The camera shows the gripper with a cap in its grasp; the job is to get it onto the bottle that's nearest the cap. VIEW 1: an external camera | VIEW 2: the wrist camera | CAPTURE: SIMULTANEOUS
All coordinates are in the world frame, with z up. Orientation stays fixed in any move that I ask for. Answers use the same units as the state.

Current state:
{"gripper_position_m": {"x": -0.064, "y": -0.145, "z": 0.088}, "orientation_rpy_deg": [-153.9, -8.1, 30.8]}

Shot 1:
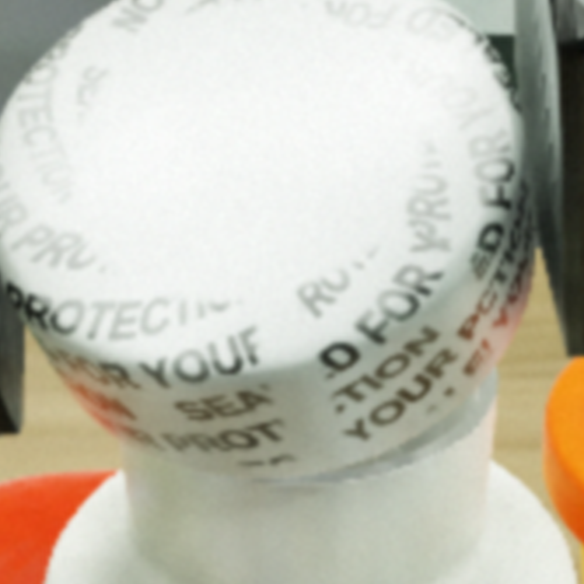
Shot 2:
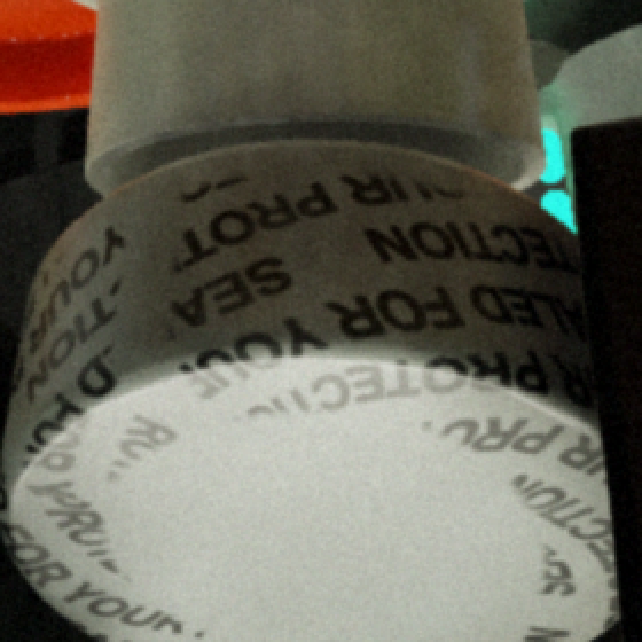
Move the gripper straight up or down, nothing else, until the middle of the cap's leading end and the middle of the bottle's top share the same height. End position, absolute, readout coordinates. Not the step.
{"x": -0.064, "y": -0.145, "z": 0.078}
